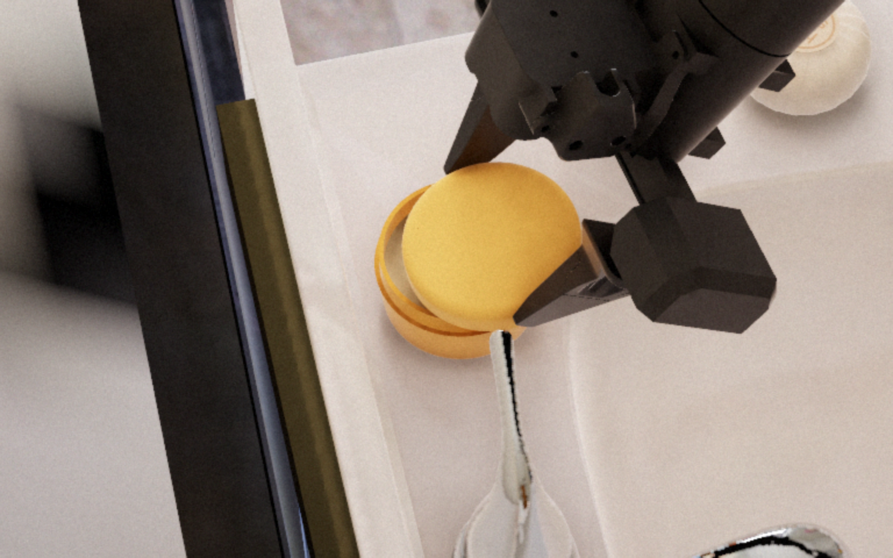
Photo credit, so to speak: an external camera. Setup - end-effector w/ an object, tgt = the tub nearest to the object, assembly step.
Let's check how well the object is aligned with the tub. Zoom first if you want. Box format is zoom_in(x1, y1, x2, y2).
zoom_in(260, 108, 710, 558)
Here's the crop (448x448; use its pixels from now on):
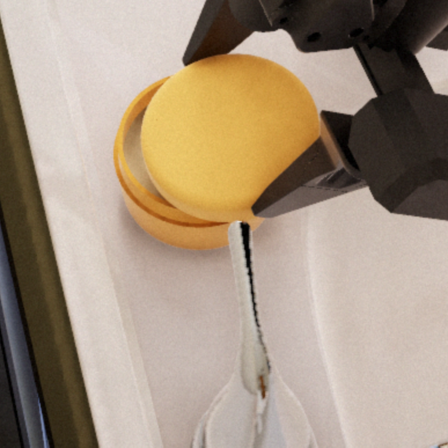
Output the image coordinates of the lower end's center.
(232, 143)
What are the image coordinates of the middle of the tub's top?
(198, 140)
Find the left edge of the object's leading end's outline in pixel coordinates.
(143, 149)
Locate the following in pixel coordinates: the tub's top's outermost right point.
(281, 139)
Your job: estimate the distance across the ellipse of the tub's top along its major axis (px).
165 px
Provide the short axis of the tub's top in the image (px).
140 px
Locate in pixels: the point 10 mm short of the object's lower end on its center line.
(229, 131)
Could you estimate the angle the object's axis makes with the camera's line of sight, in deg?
29.9°
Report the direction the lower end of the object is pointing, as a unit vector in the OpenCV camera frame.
[0.13, 0.48, 0.87]
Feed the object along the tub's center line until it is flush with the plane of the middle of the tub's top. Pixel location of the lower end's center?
(232, 152)
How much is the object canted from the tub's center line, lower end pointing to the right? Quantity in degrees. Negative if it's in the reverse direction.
+6.9
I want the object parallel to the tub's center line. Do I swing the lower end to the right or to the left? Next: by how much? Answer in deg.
left, 6.9°
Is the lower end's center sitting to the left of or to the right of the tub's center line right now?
right
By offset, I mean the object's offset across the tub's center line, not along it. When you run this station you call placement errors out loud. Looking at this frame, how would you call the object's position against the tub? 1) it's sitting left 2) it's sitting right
2
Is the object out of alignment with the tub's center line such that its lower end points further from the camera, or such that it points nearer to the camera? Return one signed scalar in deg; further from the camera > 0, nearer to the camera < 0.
+1.4
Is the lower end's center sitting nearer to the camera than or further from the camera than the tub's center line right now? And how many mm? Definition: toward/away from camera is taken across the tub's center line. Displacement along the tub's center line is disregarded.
nearer, 5.9 mm
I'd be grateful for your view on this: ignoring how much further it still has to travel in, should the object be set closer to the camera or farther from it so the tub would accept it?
farther
